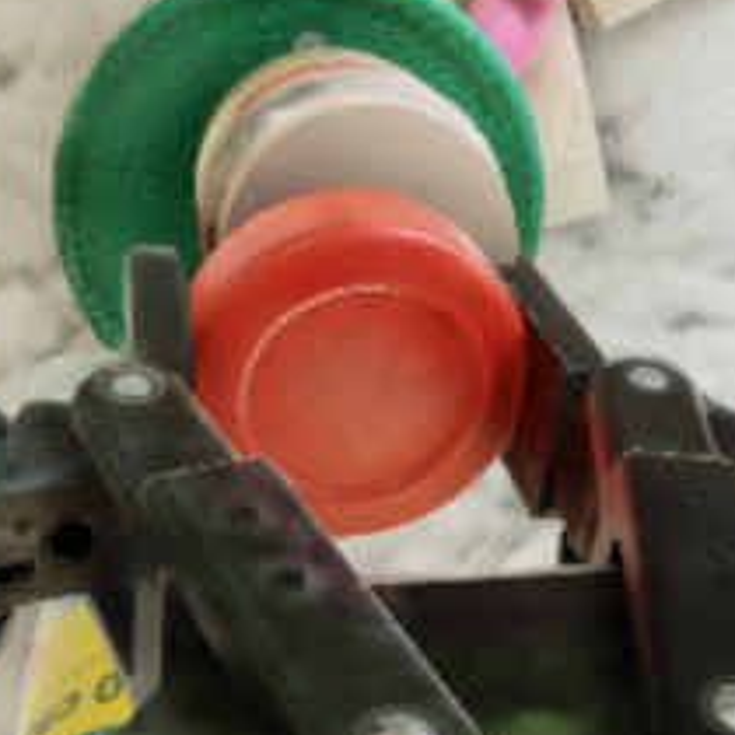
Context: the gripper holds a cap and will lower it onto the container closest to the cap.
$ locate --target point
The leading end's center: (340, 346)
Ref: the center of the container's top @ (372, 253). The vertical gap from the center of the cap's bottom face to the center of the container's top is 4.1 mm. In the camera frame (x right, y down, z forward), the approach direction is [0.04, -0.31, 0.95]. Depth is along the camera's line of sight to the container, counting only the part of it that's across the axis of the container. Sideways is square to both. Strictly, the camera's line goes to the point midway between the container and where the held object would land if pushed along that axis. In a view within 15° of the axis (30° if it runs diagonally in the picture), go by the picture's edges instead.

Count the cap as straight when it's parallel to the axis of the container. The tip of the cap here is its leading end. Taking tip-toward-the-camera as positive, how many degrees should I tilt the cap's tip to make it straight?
-9 degrees
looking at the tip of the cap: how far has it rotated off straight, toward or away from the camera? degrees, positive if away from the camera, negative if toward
-9°
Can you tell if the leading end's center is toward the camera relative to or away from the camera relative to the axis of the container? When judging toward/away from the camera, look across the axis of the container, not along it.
away
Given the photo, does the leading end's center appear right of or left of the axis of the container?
left
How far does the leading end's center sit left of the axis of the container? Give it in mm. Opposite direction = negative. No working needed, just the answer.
9.3
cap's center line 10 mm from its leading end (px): (354, 383)
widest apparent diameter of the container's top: 299 px
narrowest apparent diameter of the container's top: 284 px
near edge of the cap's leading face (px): (266, 208)
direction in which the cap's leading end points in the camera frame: [-0.01, -0.45, 0.89]
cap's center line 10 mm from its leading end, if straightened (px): (351, 371)
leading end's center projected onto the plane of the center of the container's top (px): (336, 336)
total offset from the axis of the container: 12.3 mm
